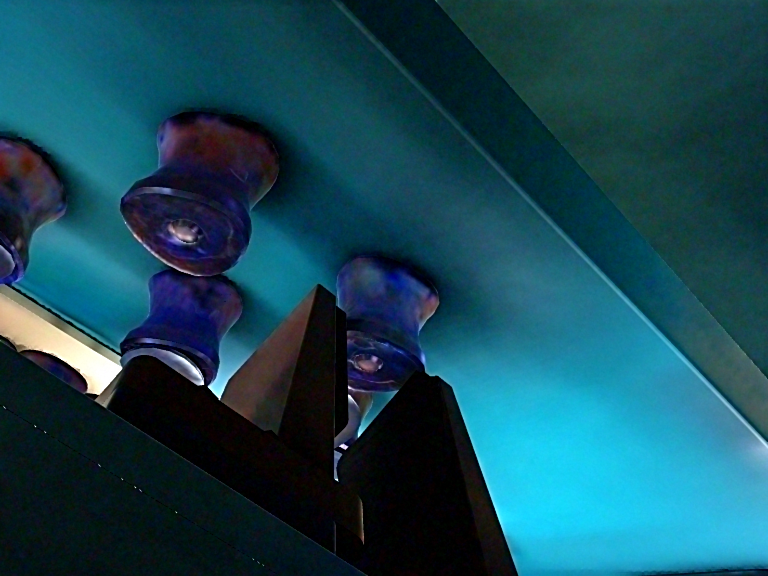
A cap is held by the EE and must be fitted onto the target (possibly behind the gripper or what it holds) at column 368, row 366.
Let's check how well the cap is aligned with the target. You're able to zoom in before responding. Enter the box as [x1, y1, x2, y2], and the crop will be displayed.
[150, 210, 460, 520]
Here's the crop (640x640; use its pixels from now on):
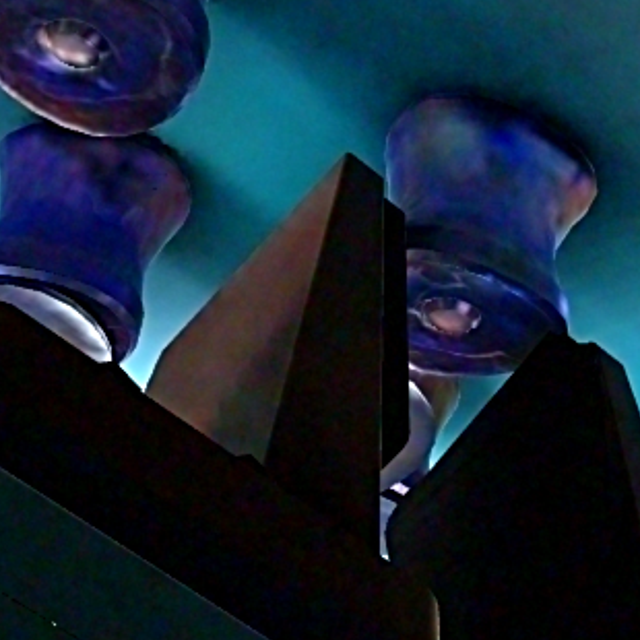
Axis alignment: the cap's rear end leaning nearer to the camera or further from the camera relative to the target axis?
Nearer
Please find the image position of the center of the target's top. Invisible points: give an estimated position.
(450, 323)
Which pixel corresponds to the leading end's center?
(330, 420)
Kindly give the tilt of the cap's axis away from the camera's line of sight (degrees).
45
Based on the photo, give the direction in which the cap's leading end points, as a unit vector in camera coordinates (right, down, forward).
[0.12, -0.55, 0.83]
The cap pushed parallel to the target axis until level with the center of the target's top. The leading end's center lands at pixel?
(362, 302)
